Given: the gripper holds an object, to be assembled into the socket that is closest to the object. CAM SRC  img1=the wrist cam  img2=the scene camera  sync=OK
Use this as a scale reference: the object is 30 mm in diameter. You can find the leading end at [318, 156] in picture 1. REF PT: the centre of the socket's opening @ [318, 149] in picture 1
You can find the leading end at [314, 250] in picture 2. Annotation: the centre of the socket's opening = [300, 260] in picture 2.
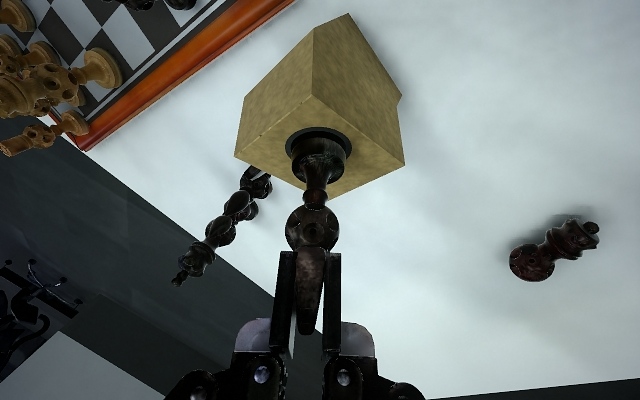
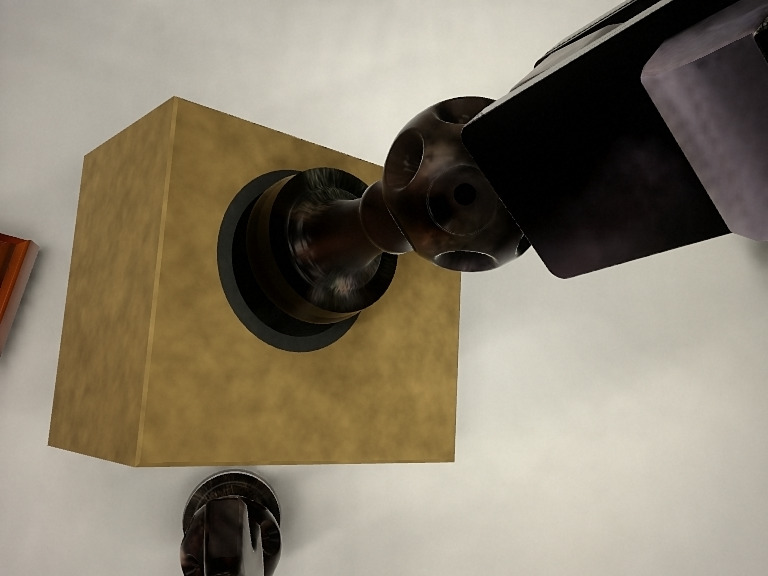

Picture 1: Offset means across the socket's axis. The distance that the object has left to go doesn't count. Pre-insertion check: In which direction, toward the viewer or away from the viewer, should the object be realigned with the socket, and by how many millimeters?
Away from the viewer, 2 mm
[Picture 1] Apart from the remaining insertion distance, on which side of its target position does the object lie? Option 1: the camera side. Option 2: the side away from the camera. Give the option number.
1
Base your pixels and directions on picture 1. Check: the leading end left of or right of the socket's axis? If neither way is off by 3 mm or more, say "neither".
neither
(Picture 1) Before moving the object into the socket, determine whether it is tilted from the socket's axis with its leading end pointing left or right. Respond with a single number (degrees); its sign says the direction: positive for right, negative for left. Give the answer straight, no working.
1
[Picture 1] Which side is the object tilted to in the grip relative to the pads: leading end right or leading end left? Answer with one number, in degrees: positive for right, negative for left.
0
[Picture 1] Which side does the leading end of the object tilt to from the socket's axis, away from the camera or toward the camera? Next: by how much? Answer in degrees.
8° away
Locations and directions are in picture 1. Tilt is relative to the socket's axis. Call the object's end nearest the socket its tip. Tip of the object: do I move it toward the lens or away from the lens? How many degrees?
Toward the lens, 8°
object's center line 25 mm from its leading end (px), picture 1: [316, 192]
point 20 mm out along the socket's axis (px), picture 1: [317, 179]
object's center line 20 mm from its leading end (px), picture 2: [369, 223]
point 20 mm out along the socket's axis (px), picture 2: [361, 247]
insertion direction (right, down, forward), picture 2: [-0.66, 0.09, 0.75]
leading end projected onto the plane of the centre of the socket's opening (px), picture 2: [296, 254]
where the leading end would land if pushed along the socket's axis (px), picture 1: [318, 147]
